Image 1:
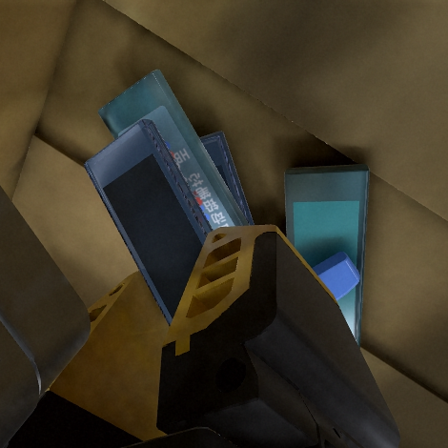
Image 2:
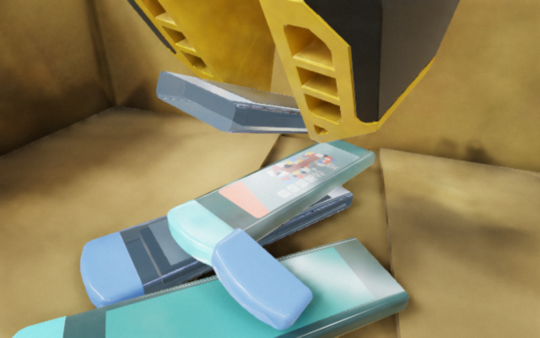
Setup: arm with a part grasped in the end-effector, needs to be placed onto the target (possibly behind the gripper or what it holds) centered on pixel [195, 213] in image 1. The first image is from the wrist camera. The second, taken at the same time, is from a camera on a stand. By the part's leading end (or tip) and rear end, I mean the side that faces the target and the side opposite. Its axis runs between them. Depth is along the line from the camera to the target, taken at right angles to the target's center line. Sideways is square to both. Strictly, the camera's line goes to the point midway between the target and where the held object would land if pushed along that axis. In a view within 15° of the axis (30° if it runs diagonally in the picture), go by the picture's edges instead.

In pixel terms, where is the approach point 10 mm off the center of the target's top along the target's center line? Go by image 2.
[290, 157]
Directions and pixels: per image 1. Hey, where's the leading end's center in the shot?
[186, 260]
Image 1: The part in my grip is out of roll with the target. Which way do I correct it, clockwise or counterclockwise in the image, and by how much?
Clockwise, by 4°.
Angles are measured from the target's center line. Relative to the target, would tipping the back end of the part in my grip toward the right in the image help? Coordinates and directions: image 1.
Yes
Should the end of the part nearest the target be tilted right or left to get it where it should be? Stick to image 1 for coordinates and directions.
left
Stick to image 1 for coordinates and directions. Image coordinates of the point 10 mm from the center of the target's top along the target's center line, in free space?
[189, 223]
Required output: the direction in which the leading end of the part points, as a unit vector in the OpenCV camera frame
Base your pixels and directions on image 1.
[0.42, -0.17, 0.89]
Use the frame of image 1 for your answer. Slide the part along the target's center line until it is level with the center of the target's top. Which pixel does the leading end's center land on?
[204, 224]
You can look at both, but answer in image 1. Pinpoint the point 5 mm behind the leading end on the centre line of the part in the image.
[180, 263]
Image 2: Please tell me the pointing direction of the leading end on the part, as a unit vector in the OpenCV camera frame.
[-0.30, 0.90, 0.31]
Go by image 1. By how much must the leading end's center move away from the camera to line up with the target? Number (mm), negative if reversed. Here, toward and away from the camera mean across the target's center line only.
-2.9
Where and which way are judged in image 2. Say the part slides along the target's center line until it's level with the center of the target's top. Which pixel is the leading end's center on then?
[280, 182]
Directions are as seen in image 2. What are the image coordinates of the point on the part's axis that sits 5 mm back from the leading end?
[290, 109]
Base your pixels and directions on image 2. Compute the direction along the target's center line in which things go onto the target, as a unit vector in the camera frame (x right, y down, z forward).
[-0.06, 0.87, 0.50]
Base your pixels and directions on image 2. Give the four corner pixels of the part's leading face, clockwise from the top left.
[155, 96], [311, 115], [361, 135], [228, 135]
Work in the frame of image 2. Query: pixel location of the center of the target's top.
[288, 176]
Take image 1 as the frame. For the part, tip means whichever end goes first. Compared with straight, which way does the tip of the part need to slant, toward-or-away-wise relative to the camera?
Toward the camera
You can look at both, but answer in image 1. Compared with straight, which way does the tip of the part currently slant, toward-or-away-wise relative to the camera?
Away from the camera
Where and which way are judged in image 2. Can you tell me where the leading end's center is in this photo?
[286, 121]
